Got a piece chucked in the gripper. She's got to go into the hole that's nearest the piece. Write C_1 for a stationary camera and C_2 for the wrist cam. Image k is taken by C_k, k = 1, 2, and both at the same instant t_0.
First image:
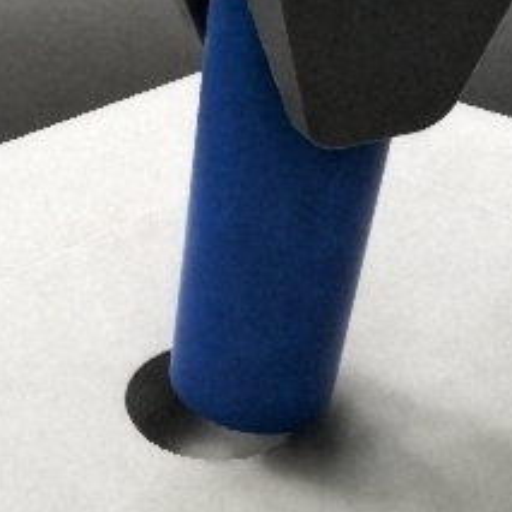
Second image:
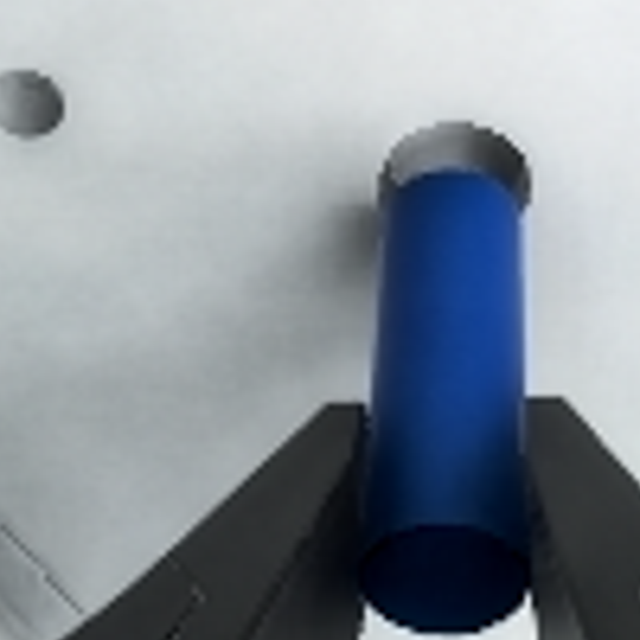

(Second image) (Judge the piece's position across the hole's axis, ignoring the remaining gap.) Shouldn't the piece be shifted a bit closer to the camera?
Yes
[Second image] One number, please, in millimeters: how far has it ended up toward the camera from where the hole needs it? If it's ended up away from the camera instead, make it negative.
-4 mm
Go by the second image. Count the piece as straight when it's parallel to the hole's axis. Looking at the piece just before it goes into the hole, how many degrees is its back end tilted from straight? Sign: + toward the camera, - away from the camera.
-5°
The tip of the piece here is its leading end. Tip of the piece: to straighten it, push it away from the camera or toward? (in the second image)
Away
